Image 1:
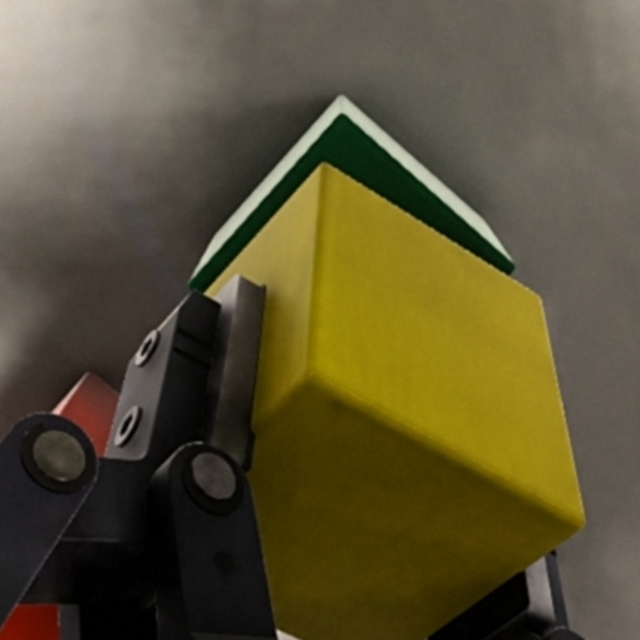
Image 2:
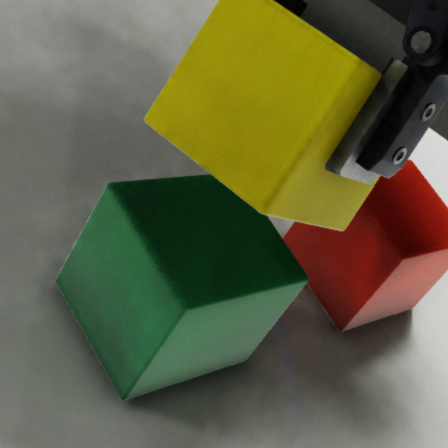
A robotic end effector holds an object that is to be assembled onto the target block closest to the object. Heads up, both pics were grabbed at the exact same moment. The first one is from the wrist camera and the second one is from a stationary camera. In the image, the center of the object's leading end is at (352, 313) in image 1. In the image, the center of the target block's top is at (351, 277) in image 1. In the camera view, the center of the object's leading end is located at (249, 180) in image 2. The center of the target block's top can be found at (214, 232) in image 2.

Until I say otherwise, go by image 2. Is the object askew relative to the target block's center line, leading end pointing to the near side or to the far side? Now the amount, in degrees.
near side, 26 degrees

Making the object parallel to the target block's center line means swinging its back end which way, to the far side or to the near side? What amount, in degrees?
near side, 26 degrees

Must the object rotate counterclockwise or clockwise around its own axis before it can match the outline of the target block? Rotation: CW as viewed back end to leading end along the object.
clockwise

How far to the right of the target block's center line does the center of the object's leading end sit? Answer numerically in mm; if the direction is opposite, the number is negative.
0.1

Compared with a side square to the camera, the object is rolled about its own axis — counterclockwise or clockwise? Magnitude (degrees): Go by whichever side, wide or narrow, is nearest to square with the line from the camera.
clockwise, 32 degrees
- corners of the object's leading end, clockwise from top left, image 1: (323, 158), (542, 295), (376, 440), (168, 330)
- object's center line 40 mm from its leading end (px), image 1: (348, 492)
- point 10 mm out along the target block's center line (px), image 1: (351, 290)
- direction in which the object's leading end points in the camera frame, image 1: [0.02, -0.55, 0.84]
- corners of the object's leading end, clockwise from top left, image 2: (140, 120), (239, 152), (344, 232), (261, 215)
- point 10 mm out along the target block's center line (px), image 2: (228, 212)
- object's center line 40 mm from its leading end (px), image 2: (320, 70)
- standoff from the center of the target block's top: 24.6 mm
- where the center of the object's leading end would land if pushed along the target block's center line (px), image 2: (215, 232)
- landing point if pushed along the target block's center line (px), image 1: (350, 279)
